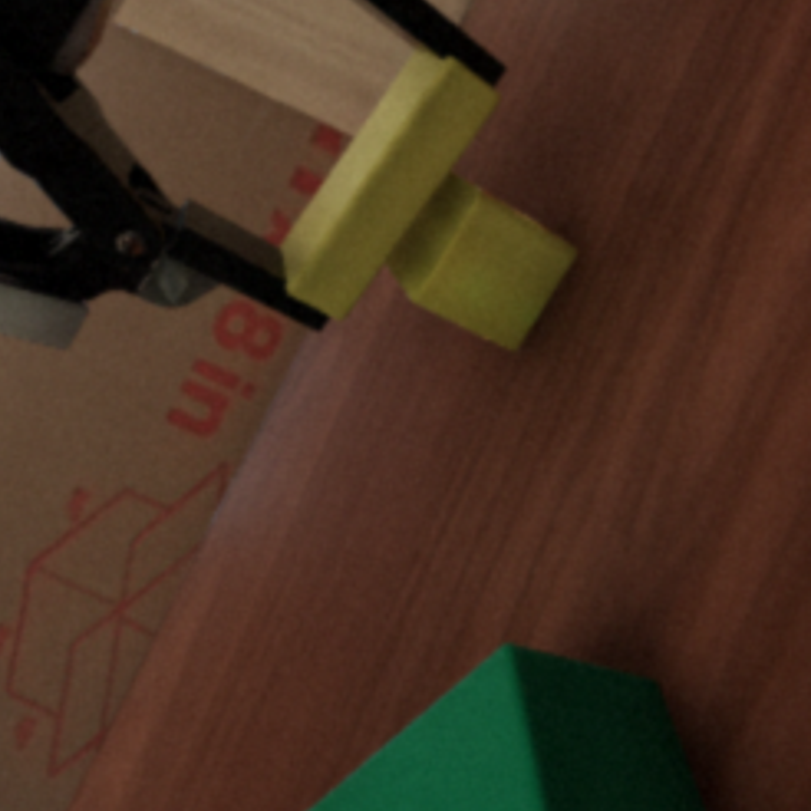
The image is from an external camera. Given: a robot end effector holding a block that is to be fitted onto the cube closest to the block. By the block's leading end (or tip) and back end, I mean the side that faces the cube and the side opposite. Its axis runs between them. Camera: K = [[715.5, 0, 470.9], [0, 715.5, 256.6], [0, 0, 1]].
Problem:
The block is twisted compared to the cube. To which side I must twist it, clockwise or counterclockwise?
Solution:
Counterclockwise
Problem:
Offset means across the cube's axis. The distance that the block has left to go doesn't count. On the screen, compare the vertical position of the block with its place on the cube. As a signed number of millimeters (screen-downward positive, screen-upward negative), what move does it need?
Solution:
+5 mm
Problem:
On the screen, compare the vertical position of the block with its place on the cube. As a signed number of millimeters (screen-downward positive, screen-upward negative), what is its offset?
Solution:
-5 mm
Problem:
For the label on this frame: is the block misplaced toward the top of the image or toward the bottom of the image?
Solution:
Top
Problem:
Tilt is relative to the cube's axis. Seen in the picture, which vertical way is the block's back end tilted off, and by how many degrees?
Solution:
Up, 4°
